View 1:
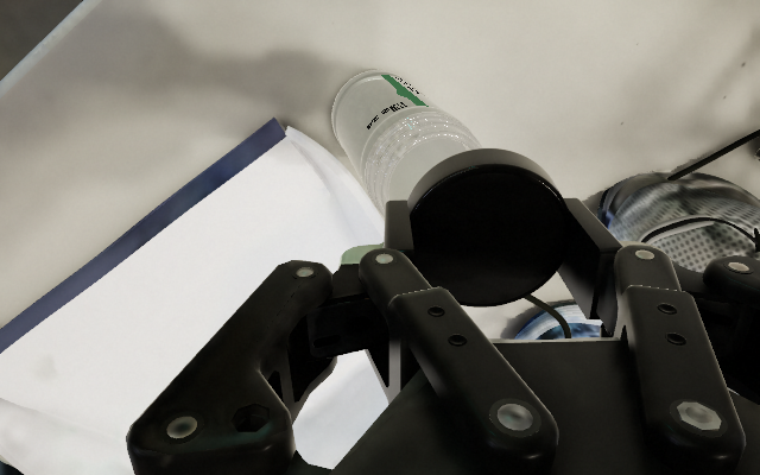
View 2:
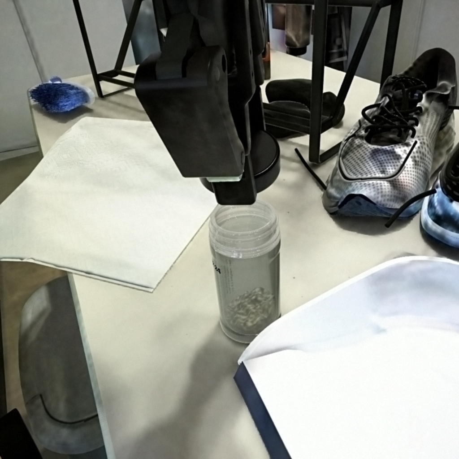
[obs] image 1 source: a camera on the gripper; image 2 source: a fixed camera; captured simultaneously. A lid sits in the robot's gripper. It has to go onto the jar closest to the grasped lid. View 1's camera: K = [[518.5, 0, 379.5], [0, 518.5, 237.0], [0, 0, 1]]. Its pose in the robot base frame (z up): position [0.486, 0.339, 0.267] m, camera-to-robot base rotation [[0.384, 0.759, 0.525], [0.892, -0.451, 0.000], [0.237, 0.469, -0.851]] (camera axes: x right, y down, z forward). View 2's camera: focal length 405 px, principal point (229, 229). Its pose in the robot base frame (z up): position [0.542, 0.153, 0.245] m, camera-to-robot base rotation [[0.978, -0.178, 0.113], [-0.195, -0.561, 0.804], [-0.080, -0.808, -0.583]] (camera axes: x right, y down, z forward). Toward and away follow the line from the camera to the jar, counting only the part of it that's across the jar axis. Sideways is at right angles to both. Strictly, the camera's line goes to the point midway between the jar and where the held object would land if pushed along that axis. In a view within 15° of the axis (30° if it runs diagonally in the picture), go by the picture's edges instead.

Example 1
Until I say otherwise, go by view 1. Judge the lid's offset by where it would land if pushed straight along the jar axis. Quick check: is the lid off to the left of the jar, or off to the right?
It's off to the right.
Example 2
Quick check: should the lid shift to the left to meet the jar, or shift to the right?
It should shift to the left.
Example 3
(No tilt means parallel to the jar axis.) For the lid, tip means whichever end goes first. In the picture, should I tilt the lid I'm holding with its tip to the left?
Yes
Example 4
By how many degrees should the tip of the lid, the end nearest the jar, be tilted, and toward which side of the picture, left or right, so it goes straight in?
13° to the left
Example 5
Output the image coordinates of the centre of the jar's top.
(437, 187)
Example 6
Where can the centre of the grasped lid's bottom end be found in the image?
(481, 221)
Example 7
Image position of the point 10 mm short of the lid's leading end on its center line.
(485, 237)
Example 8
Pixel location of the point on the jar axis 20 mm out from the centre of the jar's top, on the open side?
(457, 210)
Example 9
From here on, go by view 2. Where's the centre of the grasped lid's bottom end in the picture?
(238, 167)
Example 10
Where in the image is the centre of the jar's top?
(242, 214)
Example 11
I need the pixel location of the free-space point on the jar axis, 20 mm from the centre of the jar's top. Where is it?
(240, 187)
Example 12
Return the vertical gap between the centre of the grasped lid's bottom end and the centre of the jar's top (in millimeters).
31.7 mm
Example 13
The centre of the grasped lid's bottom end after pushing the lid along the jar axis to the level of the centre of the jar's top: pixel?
(242, 211)
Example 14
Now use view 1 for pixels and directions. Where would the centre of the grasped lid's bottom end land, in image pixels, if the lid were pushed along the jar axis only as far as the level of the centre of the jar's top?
(446, 184)
